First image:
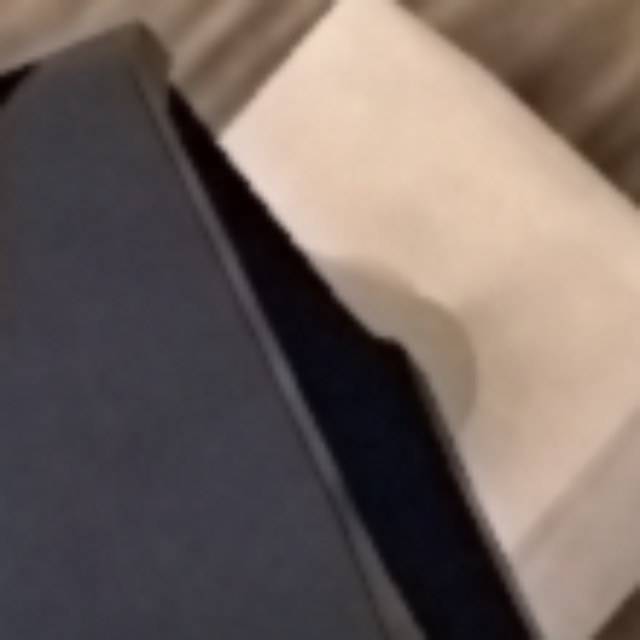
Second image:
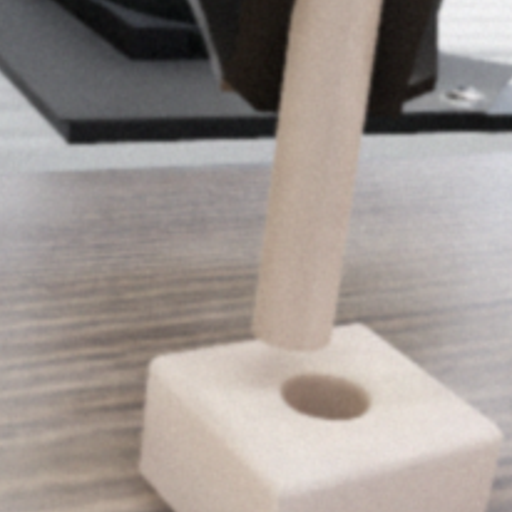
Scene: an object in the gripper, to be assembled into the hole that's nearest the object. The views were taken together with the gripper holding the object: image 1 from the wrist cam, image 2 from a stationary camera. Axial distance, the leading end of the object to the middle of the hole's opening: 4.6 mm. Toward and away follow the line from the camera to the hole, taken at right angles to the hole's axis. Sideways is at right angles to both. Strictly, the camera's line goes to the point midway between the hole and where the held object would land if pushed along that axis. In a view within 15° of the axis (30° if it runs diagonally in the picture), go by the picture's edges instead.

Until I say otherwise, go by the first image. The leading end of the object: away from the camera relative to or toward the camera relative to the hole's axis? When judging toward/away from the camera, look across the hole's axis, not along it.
toward
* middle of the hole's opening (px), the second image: [326, 393]
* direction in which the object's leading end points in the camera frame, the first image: [0.31, 0.25, 0.92]
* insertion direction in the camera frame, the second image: [-0.14, 0.89, 0.44]
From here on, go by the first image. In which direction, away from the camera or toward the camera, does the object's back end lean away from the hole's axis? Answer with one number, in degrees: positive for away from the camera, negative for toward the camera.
-3
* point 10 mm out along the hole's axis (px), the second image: [339, 313]
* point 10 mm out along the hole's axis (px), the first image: [251, 307]
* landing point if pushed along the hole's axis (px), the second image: [286, 371]
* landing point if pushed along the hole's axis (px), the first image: [432, 403]
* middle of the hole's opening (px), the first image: [337, 353]
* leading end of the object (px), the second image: [291, 335]
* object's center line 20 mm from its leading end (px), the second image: [317, 162]
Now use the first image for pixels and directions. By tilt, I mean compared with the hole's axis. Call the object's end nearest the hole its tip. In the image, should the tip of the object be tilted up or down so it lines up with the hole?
down
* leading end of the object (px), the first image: [395, 382]
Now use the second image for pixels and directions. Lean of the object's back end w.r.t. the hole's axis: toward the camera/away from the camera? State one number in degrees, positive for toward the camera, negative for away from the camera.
-5
